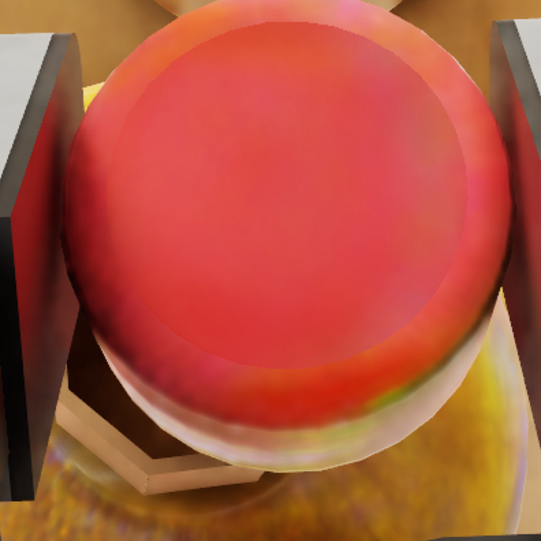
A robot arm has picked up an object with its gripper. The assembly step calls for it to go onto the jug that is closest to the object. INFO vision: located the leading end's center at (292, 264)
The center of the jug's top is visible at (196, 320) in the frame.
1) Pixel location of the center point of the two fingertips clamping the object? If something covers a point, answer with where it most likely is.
(287, 158)
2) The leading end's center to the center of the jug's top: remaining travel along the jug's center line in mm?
Can't tell exactly when looking along the axis: probably 6 to 25 mm. A look from the side would help.
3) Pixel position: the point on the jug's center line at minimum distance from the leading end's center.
(206, 270)
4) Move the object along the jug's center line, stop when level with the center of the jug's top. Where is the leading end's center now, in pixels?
(273, 315)
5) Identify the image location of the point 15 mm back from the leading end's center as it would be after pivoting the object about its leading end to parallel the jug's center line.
(309, 221)
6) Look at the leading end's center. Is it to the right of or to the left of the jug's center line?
Right
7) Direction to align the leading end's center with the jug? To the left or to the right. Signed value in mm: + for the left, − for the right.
7.6
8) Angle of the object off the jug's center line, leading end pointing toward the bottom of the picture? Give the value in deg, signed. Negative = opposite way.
2
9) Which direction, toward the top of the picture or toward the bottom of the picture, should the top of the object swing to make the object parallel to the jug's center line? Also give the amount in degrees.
2° down
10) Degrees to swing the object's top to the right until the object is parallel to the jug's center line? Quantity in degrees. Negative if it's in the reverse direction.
6
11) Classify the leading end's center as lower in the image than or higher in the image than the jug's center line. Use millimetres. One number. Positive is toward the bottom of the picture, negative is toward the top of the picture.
-0.7
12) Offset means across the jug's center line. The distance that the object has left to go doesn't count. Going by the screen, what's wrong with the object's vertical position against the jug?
It's high
